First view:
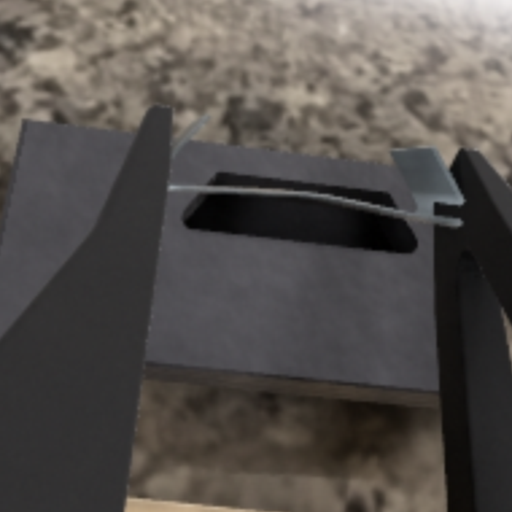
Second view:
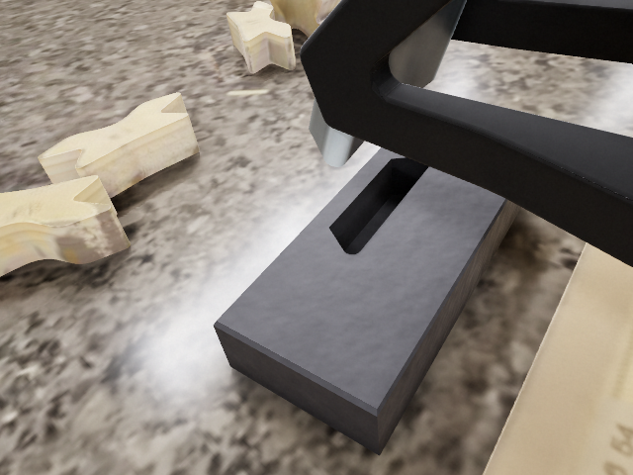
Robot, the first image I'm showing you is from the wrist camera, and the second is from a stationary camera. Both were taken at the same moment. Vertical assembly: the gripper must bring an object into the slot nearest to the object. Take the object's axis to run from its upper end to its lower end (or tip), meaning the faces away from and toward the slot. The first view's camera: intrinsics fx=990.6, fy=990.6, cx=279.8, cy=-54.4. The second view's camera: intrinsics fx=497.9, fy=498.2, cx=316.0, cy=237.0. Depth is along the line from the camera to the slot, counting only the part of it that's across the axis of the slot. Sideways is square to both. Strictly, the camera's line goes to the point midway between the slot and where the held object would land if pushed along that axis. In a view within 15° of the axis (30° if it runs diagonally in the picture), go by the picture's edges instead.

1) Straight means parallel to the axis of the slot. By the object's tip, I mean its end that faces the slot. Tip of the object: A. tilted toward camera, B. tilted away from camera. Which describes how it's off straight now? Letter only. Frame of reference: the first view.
B

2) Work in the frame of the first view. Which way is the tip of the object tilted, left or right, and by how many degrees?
Left, 10 degrees

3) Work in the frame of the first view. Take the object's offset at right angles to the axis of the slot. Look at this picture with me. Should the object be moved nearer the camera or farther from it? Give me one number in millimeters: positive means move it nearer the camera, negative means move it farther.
-6.7 mm

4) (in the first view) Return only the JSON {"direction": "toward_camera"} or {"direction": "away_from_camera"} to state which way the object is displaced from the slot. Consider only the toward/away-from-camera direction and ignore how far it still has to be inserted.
{"direction": "toward_camera"}

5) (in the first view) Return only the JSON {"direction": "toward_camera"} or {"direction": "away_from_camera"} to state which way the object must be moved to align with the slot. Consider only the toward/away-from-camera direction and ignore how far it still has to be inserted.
{"direction": "away_from_camera"}

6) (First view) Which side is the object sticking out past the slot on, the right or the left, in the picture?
left

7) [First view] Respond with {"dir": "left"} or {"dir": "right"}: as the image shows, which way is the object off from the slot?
{"dir": "left"}

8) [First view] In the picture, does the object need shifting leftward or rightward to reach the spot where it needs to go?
It needs shifting rightward.
